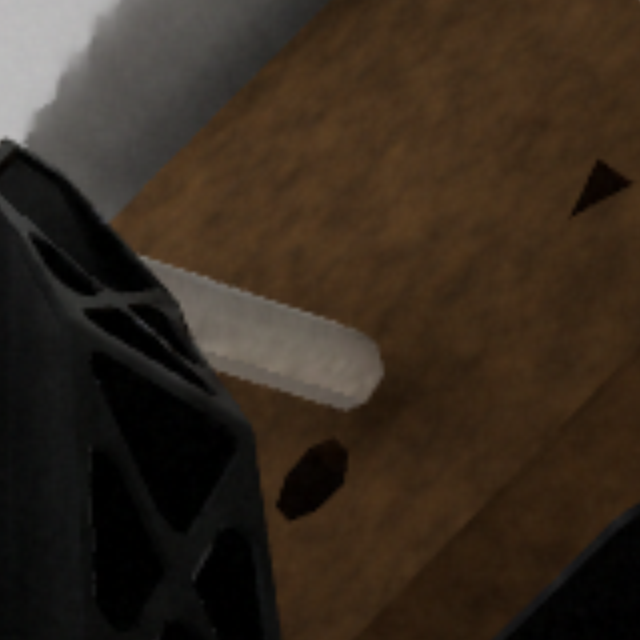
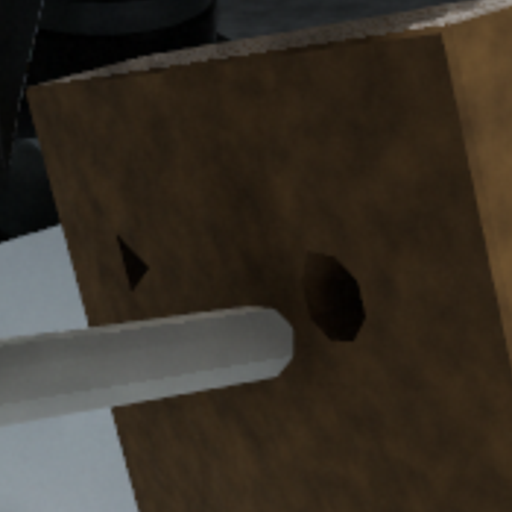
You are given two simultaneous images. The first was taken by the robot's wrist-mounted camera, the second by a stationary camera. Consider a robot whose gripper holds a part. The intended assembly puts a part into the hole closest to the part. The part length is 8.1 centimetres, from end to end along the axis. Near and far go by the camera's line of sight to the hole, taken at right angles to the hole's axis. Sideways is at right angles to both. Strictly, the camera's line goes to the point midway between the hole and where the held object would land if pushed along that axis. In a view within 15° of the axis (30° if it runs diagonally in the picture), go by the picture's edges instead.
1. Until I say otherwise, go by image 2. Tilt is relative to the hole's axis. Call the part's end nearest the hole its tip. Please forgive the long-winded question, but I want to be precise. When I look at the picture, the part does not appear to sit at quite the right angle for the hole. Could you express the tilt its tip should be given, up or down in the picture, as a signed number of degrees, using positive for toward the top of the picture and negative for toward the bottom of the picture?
+10.4°
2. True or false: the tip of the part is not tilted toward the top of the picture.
True
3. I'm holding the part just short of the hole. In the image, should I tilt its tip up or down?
Up
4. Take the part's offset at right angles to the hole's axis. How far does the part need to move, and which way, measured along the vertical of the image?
1.1 mm toward the top
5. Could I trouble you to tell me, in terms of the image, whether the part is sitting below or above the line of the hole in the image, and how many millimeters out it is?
Below, 1.1 mm
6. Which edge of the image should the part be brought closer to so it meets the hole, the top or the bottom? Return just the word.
top
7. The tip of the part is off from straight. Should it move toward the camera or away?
toward
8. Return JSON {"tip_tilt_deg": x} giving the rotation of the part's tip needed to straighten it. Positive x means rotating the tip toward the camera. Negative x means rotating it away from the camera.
{"tip_tilt_deg": 23.0}
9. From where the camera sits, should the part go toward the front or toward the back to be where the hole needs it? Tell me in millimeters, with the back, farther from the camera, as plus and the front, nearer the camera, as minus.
-10.2 mm
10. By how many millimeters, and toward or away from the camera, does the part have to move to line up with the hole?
10.2 mm toward the camera.
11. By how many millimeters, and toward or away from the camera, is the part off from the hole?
10.2 mm away from the camera.
